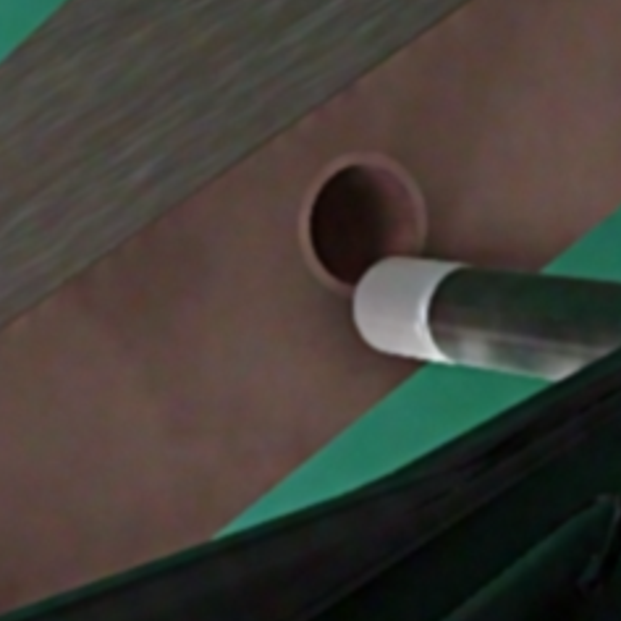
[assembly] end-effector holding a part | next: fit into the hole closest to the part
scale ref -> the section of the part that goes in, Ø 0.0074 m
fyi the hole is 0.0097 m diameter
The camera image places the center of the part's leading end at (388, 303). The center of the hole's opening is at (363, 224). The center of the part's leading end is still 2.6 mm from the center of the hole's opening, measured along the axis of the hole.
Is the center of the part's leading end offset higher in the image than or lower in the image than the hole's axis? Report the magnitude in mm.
5.9 mm lower
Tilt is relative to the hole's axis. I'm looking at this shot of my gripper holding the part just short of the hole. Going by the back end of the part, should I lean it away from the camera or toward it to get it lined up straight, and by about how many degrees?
Toward the camera, 3°
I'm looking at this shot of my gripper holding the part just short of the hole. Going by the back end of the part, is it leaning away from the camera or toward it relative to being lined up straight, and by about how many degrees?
Away from the camera, 3°
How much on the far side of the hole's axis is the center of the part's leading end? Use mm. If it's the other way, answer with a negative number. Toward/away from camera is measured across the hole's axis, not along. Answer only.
1.5
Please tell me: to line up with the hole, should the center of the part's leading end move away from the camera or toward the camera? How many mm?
1.5 mm toward
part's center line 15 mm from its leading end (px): (505, 320)
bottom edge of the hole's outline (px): (356, 286)
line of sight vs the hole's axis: 30 deg
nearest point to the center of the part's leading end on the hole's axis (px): (380, 226)
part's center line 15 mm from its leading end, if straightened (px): (494, 319)
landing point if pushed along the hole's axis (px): (371, 301)
